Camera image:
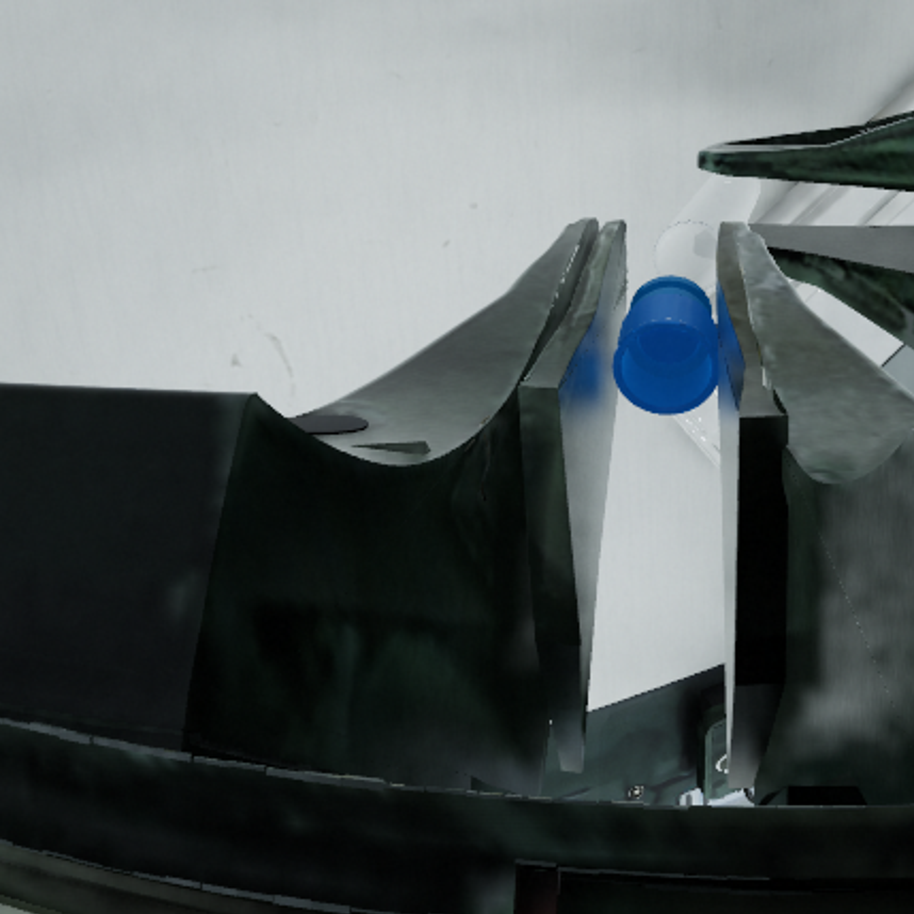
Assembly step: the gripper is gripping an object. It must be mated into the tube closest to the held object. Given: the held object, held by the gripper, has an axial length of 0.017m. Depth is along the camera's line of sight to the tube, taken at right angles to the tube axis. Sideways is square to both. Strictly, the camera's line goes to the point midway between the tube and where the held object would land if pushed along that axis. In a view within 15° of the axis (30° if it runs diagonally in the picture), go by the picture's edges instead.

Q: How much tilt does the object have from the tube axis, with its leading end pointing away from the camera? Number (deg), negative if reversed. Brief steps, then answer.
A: Leading end at [671, 308]
10 mm back along its center line: [668, 343]
If it were straight, that would be at [658, 330]
The difference has a component of 6.6 px away from the camera
At about 7.55 px/mm, that's 6.6 / 7.55 = 0.9 mm
Its back end leans asin(0.9 / 10) = 5° that way, so its leading end points toward the camera
Final answer: -5

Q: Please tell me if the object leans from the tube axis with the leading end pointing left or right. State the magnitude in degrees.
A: left, 11 degrees
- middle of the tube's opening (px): [690, 257]
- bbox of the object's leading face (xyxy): [630, 270, 712, 344]
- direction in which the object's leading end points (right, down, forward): [0.04, -0.45, 0.89]
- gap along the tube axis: 29.0 mm
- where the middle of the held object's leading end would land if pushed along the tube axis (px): [700, 258]
